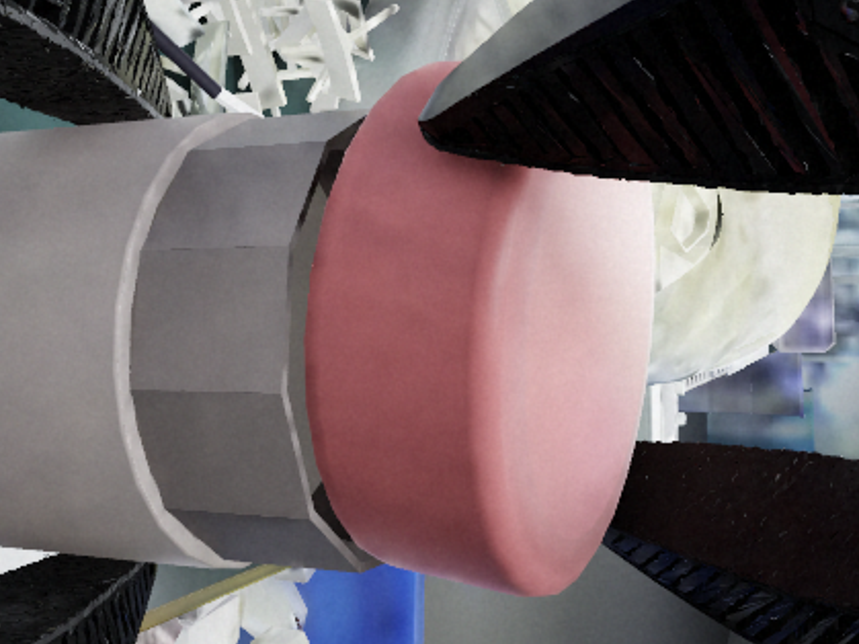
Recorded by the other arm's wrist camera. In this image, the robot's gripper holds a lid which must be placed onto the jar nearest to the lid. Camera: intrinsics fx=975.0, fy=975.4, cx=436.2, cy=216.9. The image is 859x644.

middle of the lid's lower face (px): [438, 309]
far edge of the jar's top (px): [465, 332]
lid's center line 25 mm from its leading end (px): [586, 324]
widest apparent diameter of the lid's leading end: 500 px
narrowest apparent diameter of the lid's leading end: 220 px
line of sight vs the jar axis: 67.1°
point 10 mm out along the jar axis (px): [452, 335]
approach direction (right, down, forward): [-0.94, 0.03, 0.35]
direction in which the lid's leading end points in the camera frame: [-0.90, -0.05, 0.44]
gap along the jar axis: 7 mm
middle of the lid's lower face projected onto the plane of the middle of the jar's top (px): [401, 309]
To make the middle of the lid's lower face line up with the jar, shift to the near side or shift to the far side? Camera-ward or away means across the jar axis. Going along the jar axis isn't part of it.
near side
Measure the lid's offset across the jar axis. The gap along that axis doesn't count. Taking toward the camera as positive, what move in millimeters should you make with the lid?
3 mm
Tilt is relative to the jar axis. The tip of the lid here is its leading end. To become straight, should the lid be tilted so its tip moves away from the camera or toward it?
It should be tilted so its tip moves toward the camera.
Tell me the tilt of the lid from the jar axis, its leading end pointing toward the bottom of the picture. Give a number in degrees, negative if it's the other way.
-5.3
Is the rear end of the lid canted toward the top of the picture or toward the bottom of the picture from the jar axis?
down
